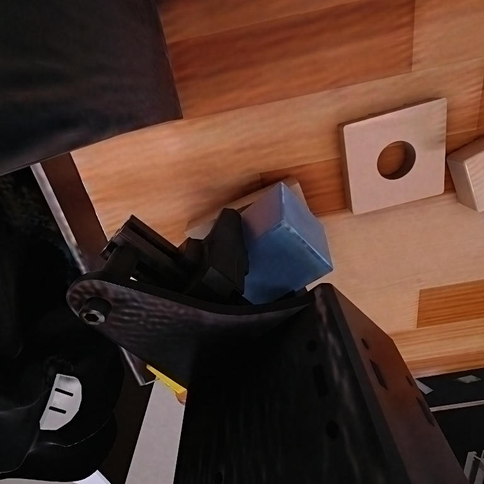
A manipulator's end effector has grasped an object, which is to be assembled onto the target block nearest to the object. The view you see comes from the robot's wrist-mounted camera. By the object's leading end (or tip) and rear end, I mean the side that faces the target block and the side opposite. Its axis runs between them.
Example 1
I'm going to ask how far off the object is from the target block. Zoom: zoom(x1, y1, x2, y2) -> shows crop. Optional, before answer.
zoom(140, 20, 400, 280)
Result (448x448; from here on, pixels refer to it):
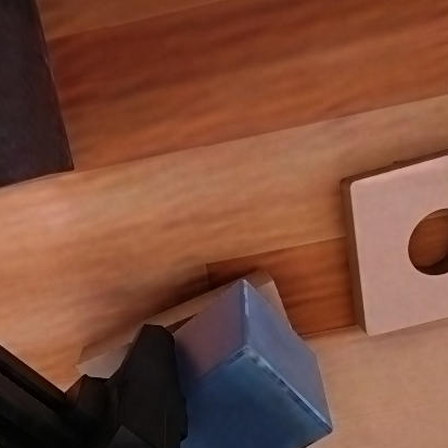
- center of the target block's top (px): [192, 367]
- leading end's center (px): [191, 382]
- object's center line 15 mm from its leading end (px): [188, 420]
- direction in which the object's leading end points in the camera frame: [0.09, -0.61, 0.79]
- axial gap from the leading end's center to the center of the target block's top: 10.4 mm
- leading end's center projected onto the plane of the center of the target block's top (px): [190, 366]
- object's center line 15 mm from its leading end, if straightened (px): [194, 409]
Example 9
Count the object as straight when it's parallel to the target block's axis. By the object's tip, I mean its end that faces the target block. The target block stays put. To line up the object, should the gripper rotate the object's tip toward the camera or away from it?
Rotate the tip 11.1° away from the camera.
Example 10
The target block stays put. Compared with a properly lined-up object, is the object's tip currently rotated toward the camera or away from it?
The tip is rotated 11.1° toward the camera.
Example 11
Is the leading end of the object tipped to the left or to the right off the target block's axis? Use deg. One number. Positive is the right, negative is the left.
7.1
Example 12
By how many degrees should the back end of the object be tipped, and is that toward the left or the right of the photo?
7.1°, toward the right.
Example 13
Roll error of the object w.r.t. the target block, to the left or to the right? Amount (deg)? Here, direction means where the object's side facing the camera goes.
20.8 degrees left
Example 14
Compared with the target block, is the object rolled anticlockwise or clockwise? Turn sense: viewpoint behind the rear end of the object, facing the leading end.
anticlockwise
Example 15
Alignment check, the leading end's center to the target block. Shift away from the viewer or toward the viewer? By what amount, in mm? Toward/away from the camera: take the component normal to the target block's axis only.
0.4 mm away
